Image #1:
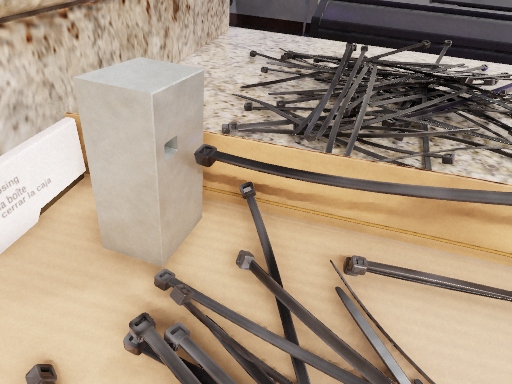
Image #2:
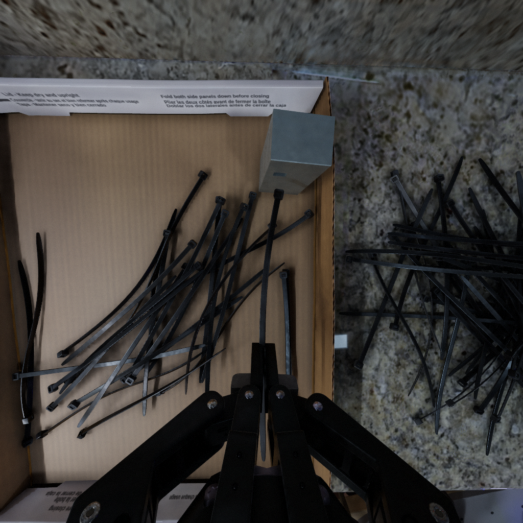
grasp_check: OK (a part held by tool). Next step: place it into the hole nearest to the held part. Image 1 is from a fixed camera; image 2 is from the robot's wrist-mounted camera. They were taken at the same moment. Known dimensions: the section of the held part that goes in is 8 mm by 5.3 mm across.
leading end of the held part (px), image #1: (197, 153)
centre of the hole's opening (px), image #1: (171, 148)
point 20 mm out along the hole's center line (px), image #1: (217, 159)
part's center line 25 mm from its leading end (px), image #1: (258, 161)
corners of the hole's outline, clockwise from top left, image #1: (164, 144), (177, 135), (177, 151), (164, 161)
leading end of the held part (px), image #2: (279, 189)
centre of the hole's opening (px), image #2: (279, 174)
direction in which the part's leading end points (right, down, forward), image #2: [0.06, -1.00, 0.05]
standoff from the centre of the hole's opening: 11.3 mm
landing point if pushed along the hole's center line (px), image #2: (280, 174)
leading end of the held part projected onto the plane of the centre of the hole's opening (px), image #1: (171, 147)
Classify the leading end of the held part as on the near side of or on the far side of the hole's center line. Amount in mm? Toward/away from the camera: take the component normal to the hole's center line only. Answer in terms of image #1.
0.2 mm to the far side
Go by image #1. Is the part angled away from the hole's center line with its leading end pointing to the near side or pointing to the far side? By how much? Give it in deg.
4° to the far side
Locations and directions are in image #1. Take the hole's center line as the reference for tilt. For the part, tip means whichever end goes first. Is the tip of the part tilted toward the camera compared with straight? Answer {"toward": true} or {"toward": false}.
{"toward": false}
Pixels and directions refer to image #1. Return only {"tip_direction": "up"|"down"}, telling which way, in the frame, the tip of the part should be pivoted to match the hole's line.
{"tip_direction": "up"}
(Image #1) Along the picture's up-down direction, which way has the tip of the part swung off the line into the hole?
Downward
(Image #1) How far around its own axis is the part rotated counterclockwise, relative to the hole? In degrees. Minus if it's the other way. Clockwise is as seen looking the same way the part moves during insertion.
14
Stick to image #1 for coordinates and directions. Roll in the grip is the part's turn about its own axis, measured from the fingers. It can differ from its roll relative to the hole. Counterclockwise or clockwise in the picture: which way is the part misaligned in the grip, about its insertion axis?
counterclockwise
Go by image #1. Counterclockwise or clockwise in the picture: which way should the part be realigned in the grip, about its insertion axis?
clockwise
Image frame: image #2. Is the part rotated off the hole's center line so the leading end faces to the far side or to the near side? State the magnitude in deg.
7° to the far side
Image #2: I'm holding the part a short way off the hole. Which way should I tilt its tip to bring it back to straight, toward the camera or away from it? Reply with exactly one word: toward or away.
toward
